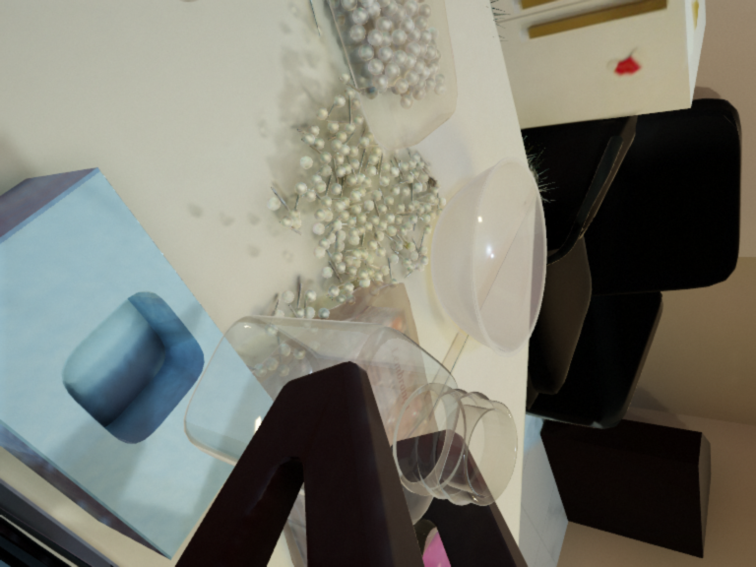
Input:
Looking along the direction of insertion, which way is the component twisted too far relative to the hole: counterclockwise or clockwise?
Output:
counterclockwise
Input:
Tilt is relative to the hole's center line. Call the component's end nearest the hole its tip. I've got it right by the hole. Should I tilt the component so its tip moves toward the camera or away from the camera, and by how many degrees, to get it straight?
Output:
Tip toward the camera, 9°
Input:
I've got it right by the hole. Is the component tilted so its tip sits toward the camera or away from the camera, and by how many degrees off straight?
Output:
Tip away from the camera, 9°
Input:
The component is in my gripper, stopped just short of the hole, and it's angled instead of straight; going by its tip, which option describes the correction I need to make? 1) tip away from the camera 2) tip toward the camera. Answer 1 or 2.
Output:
2
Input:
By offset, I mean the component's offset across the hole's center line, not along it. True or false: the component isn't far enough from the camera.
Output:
False
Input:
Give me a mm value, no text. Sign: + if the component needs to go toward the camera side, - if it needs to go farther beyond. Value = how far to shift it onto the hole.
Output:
3
